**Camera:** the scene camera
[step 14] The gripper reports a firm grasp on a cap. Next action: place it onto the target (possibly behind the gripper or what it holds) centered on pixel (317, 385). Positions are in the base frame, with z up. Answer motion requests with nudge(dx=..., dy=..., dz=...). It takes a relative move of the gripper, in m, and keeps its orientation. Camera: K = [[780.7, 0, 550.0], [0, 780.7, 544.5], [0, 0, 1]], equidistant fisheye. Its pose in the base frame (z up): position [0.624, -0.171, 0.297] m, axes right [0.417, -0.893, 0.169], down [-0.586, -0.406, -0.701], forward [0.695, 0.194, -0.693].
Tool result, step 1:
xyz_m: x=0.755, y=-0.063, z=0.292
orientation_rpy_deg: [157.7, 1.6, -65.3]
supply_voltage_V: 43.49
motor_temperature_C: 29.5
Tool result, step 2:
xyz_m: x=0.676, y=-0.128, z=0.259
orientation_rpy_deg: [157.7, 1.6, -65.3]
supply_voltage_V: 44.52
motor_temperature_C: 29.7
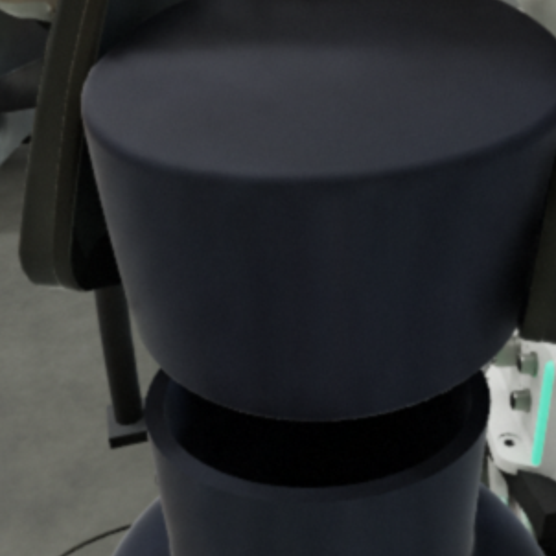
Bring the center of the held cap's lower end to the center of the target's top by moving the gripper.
nudge(dx=-0.007, dy=-0.004, dz=-0.009)
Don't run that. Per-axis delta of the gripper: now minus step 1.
x=-0.079, y=-0.065, z=-0.033
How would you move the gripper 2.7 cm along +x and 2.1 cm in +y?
nudge(dx=0.027, dy=0.021, dz=0.000)
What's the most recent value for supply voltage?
44.52 V
